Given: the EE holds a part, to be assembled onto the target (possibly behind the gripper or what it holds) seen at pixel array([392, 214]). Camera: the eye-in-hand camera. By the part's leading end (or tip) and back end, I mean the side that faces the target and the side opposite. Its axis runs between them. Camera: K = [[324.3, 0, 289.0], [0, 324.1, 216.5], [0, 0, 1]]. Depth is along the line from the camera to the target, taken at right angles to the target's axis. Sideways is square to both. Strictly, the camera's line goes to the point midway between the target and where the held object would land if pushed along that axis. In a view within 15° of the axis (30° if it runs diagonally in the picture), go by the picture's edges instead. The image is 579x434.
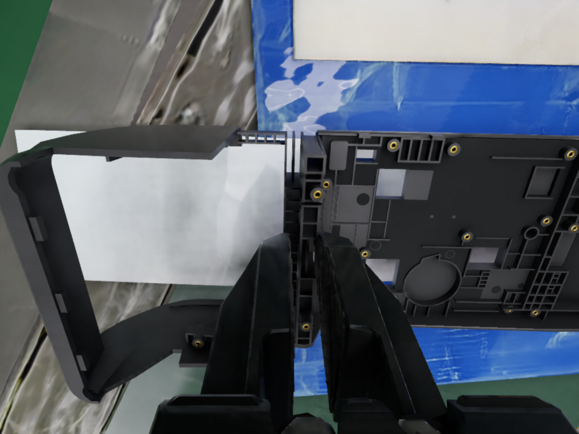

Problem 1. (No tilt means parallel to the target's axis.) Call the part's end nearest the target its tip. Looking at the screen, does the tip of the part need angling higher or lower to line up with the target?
Lower
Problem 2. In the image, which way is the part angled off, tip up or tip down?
Tip up
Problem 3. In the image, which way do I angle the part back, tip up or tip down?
Tip down
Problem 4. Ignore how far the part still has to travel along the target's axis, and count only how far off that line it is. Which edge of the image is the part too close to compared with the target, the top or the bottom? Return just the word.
bottom
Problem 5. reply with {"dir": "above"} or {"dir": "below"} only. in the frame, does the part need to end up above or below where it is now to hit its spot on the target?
{"dir": "above"}
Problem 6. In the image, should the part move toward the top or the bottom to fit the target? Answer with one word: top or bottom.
top
